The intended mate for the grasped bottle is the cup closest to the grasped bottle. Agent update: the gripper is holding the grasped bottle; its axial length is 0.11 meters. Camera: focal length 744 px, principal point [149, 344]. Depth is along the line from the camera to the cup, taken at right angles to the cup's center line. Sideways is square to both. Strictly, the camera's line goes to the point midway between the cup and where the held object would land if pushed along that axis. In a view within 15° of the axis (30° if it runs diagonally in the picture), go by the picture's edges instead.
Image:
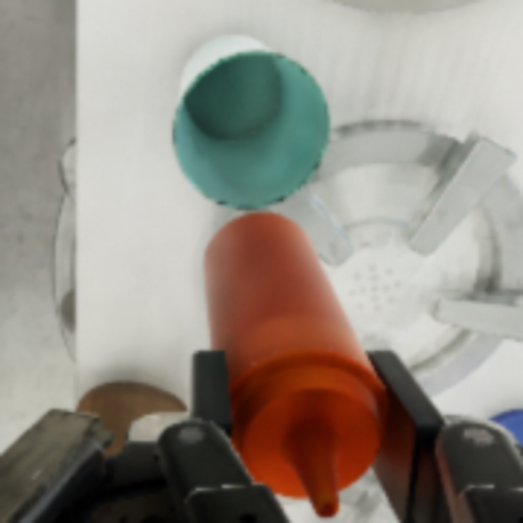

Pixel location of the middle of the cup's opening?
[251, 134]
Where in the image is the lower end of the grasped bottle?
[257, 264]
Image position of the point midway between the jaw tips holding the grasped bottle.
[290, 388]
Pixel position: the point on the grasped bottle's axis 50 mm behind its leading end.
[281, 344]
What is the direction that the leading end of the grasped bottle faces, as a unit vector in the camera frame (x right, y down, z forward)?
[0.02, -0.49, 0.87]
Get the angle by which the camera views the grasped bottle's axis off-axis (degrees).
24°
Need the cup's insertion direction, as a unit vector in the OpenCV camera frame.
[0.01, -0.49, 0.87]
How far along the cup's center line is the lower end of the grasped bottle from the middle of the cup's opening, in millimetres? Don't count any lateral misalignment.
Hard to tell at this size: probably 9 to 33 mm. A closer look would help.
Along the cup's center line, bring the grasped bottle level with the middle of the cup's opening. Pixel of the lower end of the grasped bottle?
[251, 241]
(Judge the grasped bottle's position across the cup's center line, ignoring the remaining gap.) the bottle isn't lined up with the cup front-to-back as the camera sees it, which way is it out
back, away from the camera
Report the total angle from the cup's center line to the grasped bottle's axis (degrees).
1°
